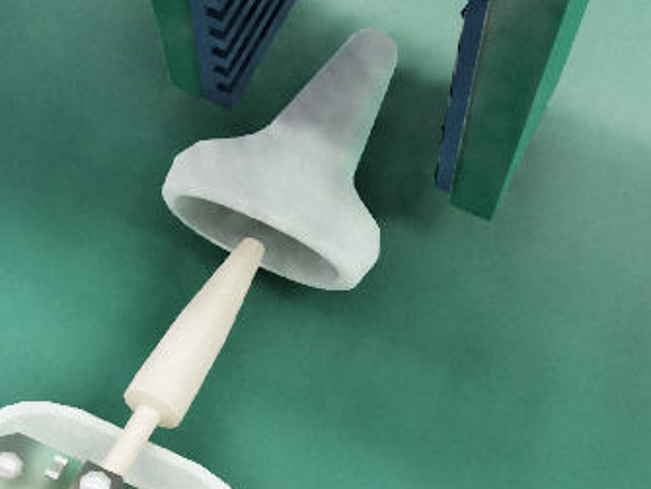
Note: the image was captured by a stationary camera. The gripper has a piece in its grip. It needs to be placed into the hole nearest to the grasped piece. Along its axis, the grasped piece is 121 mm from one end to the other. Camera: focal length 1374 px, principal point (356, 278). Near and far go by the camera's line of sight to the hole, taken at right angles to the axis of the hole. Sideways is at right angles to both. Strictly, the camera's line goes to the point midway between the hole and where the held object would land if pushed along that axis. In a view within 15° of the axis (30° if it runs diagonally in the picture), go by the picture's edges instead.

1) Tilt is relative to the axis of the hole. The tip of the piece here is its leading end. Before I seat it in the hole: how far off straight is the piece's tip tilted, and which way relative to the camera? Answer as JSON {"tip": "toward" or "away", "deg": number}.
{"tip": "away", "deg": 5}
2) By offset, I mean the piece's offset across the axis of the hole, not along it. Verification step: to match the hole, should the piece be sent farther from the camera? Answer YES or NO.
YES
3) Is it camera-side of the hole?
Yes.
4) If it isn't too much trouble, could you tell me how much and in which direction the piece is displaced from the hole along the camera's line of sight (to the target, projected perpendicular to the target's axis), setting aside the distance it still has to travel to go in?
1.0 mm toward the camera
